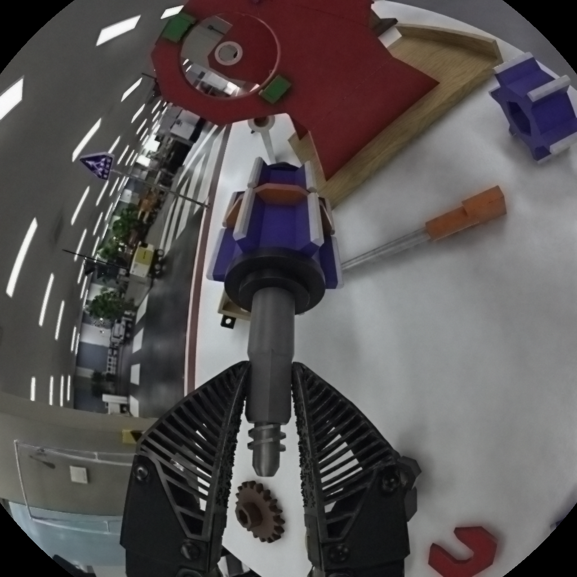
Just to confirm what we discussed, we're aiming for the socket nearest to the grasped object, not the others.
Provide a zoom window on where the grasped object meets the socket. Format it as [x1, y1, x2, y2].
[220, 90, 370, 240]
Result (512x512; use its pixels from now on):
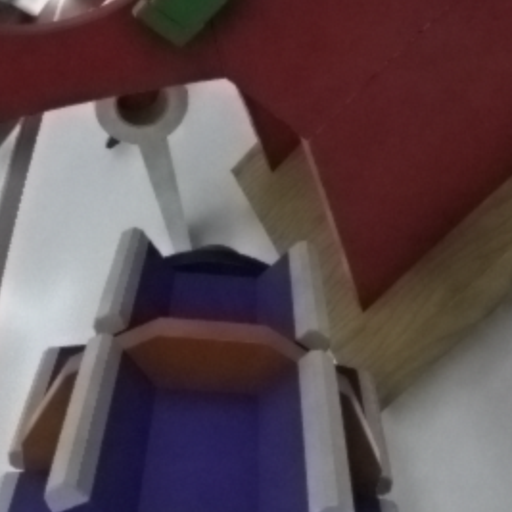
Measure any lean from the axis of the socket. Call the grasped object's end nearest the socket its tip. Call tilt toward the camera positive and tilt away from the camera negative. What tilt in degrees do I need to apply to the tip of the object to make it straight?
+7°
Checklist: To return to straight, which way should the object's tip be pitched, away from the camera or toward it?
The tip should be pitched 7° toward the camera.
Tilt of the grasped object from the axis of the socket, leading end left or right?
right
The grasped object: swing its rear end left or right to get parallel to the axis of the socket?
right
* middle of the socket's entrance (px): [141, 103]
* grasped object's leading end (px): [215, 273]
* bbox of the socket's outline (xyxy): [116, 80, 166, 125]
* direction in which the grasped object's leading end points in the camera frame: [0.02, -0.80, 0.60]
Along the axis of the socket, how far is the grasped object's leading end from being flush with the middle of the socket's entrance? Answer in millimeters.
Can't tell exactly from this far: probably 152 to 190 mm. A closer look would settle it.
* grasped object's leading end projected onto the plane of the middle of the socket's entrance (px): [140, 102]
